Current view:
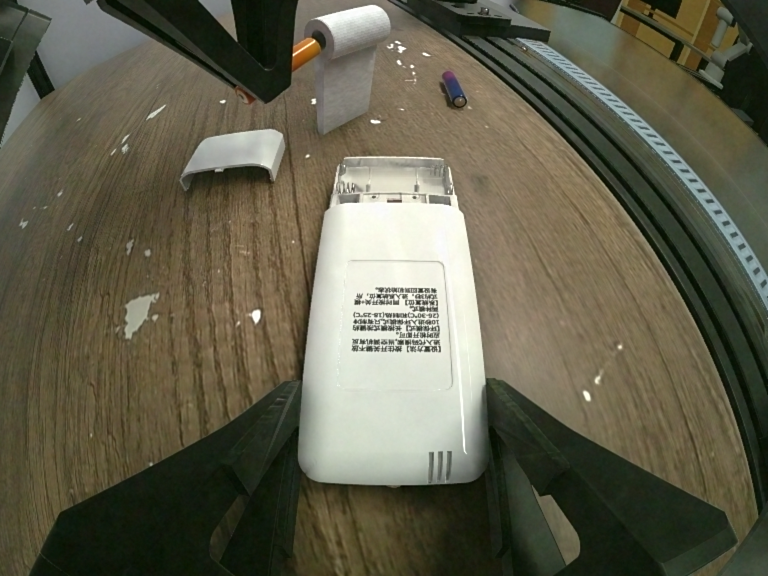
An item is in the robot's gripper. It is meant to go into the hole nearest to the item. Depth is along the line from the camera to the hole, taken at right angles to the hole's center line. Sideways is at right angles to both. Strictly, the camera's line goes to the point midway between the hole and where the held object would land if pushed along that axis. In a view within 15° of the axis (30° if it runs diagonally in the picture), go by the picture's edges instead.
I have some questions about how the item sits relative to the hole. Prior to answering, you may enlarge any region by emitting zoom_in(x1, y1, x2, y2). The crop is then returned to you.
zoom_in(260, 0, 360, 100)
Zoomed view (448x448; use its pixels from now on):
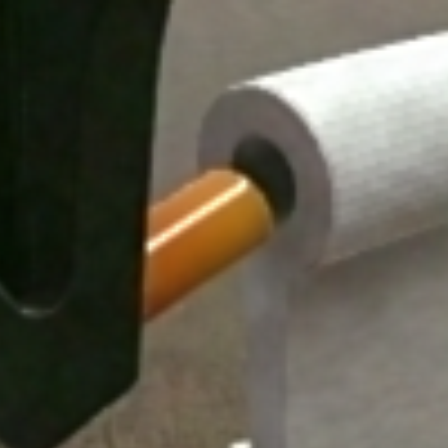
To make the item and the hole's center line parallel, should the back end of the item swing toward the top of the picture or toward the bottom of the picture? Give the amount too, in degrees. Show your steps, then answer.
Leading end at (240, 206)
10 mm back along its center line: (171, 250)
If it were straight, that would be at (163, 234)
The difference has a component of 18.2 px toward the bottom of the picture
At about 9.07 px/mm, that's 18.2 / 9.07 = 2.0 mm
Its back end leans asin(2.0 / 10) = 12° that way, so its leading end points toward the top of the picture
Answer: Up, 12°
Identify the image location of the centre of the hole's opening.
(262, 181)
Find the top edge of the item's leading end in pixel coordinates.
(218, 167)
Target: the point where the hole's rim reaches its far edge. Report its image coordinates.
(234, 191)
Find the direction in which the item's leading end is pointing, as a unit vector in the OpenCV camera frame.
[0.60, -0.76, 0.24]
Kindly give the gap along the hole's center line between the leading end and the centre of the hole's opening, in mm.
3.5 mm
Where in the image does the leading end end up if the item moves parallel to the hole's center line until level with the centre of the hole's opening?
(266, 197)
